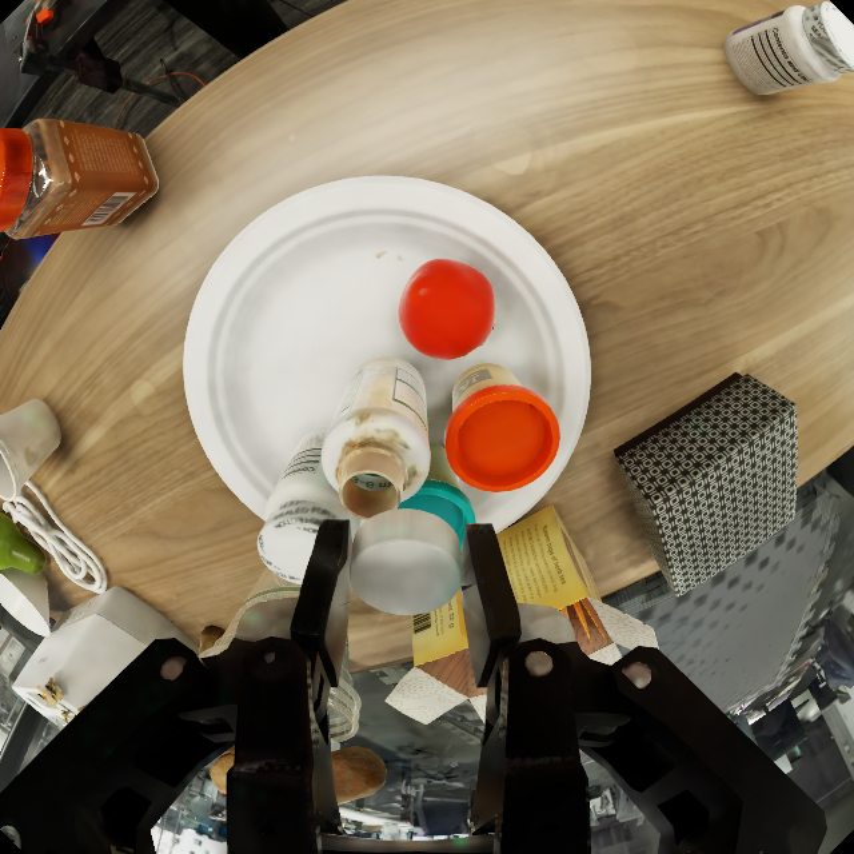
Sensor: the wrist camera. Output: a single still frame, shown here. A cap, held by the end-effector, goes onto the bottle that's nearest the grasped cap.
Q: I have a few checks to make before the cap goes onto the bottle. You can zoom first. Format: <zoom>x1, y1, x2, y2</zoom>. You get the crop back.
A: <zoom>300, 380, 550, 630</zoom>
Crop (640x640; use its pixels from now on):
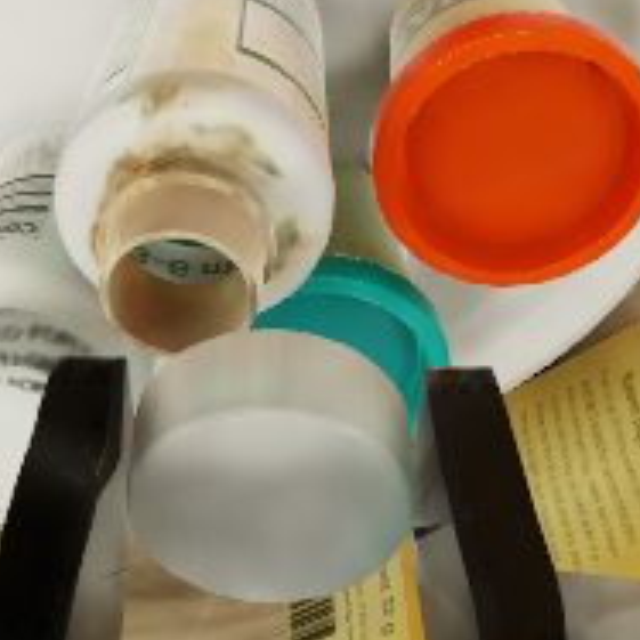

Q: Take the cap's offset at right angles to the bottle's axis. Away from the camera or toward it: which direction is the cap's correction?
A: Away from the camera.

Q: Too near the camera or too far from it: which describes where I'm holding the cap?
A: Too near the camera.

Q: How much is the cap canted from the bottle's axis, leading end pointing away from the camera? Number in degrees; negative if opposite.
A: 1

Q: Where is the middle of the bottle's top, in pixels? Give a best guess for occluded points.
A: (177, 298)

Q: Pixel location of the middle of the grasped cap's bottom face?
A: (272, 434)

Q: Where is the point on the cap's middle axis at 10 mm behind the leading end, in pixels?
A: (269, 508)

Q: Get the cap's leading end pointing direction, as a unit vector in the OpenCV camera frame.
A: [-0.02, -0.43, 0.90]

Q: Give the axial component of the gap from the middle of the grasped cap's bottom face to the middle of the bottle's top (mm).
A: 35

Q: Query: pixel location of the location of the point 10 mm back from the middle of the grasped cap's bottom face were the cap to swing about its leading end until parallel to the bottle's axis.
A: (269, 509)

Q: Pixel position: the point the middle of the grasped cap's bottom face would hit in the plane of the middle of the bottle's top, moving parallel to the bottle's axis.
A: (280, 239)
